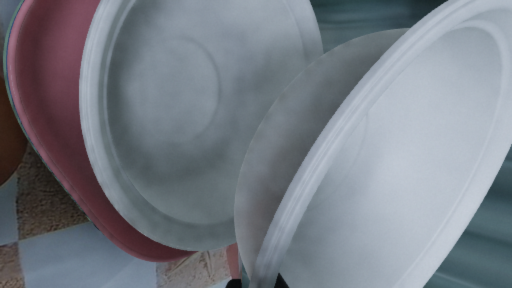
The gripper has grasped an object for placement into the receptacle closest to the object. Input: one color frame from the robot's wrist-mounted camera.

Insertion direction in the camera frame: [-0.73, -0.16, 0.66]
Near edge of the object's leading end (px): (249, 144)
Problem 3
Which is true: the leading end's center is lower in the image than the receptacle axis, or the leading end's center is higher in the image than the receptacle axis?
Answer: Lower
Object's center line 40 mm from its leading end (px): (409, 207)
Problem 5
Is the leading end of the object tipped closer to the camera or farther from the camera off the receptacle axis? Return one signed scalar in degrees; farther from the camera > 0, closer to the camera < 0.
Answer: 2
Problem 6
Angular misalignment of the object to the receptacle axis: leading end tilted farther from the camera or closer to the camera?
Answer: Farther
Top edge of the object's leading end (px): (362, 55)
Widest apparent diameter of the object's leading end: 206 px
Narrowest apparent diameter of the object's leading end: 109 px
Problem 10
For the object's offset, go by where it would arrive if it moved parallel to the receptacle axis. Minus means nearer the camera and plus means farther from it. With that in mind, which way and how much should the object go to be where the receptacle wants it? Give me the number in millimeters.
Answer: -7.8 mm
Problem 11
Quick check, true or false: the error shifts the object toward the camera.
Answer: False
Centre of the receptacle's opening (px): (239, 98)
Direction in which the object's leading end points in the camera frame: [-0.63, -0.44, 0.64]
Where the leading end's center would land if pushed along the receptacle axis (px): (245, 136)
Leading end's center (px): (319, 151)
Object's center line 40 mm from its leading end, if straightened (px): (422, 172)
